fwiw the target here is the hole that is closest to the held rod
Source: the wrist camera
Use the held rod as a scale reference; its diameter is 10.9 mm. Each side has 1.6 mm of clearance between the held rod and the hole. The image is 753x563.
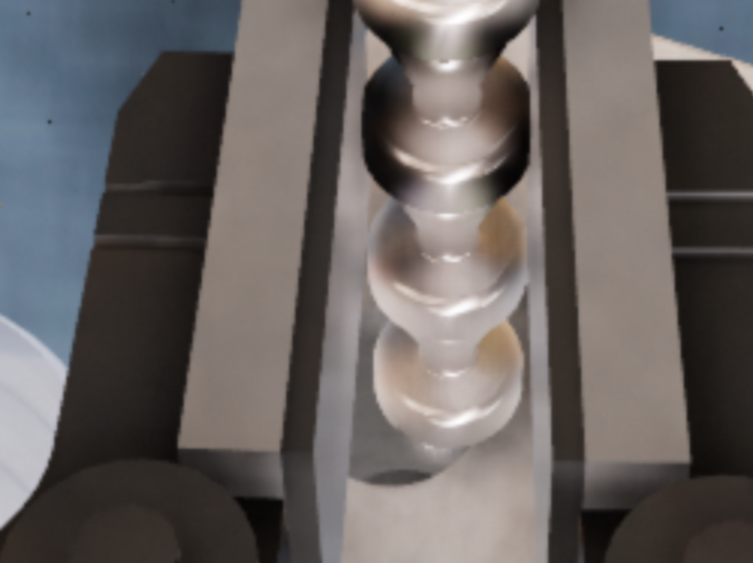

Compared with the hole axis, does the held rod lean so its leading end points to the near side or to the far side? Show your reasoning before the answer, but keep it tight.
Leading end at [448, 385]
30 mm back along its center line: [447, 159]
If it were straight, that would be at [445, 216]
The difference has a component of 59.4 px to the far side
At about 14.24 px/mm, that's 59.4 / 14.24 = 4.2 mm
Its tail end leans asin(4.2 / 30) = 8° that way, so its leading end points to the near side
Answer: near side

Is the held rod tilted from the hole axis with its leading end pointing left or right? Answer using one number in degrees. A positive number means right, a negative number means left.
-1

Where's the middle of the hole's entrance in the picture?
[391, 394]

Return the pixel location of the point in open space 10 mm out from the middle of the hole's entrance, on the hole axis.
[387, 345]

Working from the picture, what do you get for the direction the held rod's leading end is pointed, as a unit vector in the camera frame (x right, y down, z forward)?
[0.03, 0.62, 0.79]

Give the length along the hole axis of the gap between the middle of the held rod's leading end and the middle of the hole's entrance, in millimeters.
1.6

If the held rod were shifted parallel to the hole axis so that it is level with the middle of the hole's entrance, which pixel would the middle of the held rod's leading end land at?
[448, 393]
